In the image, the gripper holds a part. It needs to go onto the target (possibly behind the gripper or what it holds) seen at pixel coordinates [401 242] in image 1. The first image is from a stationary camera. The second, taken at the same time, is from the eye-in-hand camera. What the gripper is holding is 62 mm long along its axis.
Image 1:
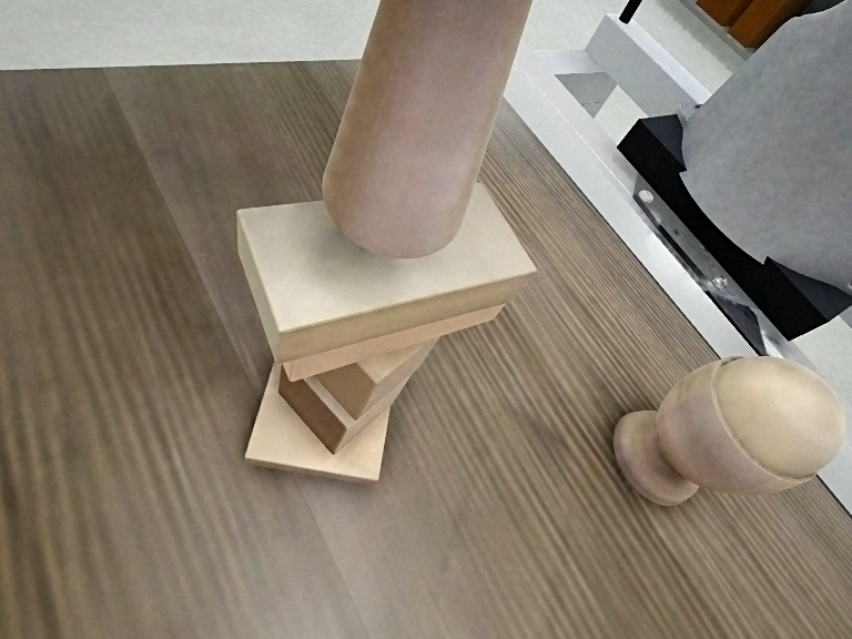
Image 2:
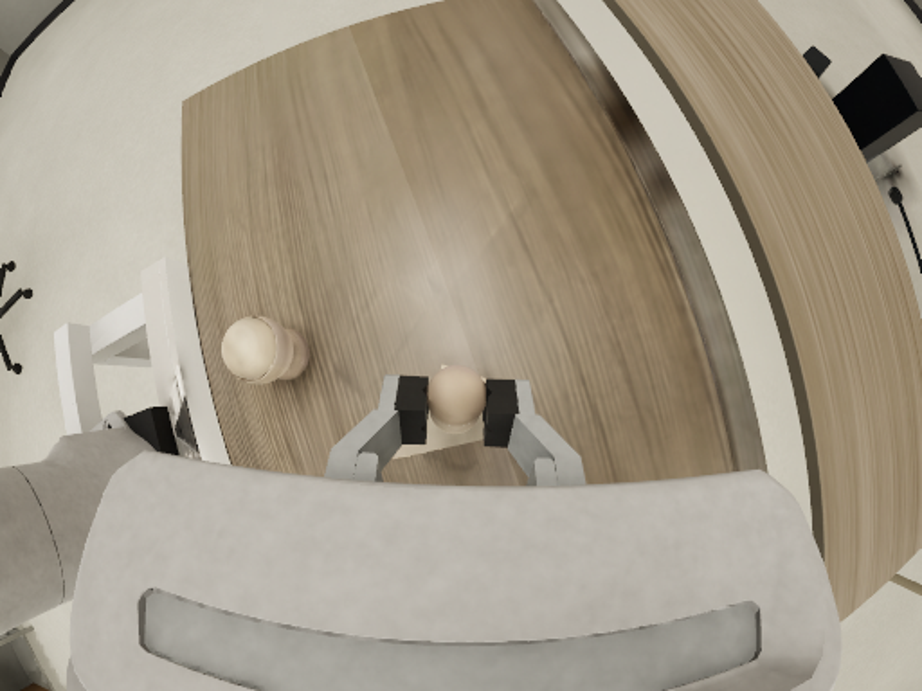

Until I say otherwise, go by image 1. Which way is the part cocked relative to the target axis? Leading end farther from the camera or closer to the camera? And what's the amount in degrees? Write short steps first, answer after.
If it were straight, the part would be seen about 48° from end-on
It's seen about 37° from end-on
Its back end leans 48 - 37 = 11° closer to the camera, so its leading end points farther from the camera
=> 11° farther
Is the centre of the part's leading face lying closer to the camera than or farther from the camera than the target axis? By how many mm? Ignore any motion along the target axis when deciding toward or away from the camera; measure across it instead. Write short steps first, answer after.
Leading end at (395, 199), target at (401, 242)
Gap along the axis ≈ 20.5 mm
Pushed straight on, it lands at (369, 271)
Its miss has a component of 39.0 px closer to the camera
Scale that way ≈ 3.65 px/mm
Offset = 39.0 / 3.65 = 10.7 mm
=> 10.7 mm closer
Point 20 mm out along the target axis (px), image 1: (429, 171)
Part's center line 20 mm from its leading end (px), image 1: (415, 102)
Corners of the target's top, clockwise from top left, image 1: (235, 208), (483, 181), (539, 270), (279, 332)
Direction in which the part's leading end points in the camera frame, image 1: [-0.18, 0.37, 0.91]
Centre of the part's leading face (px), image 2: (454, 408)
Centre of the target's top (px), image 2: (441, 420)
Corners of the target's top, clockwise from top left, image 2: (379, 406), (493, 380), (505, 434), (392, 459)
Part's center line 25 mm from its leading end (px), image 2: (459, 404)
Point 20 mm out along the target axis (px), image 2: (437, 425)
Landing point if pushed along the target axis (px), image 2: (457, 405)
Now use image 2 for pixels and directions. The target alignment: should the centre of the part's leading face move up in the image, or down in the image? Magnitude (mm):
7.9 mm down
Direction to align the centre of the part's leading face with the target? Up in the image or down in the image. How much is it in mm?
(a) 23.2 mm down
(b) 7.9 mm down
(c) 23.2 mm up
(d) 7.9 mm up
b
